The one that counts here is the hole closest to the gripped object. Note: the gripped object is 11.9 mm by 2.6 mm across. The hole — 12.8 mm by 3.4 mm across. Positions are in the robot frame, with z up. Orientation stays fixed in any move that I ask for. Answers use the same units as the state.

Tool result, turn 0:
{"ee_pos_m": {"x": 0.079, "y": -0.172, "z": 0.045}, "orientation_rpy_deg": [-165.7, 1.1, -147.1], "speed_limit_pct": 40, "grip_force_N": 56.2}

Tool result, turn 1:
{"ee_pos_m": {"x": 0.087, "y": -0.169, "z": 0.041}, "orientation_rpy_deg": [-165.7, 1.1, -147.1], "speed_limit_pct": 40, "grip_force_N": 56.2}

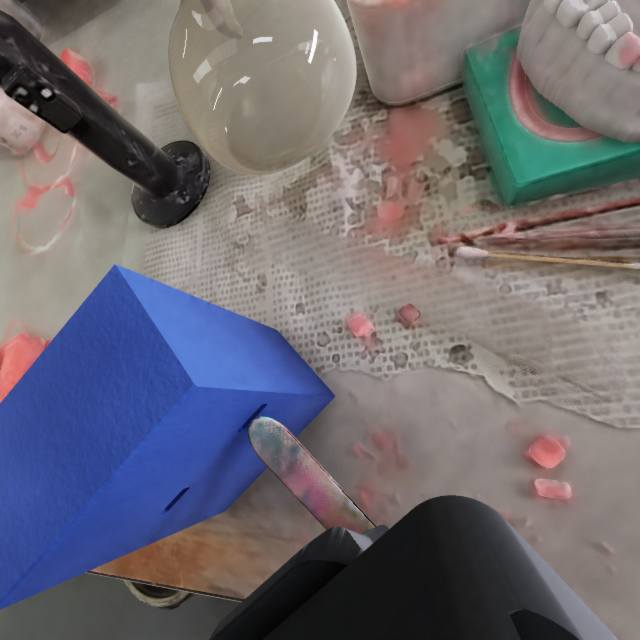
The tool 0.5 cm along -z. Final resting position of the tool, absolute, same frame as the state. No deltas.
{"x": 0.087, "y": -0.169, "z": 0.036}
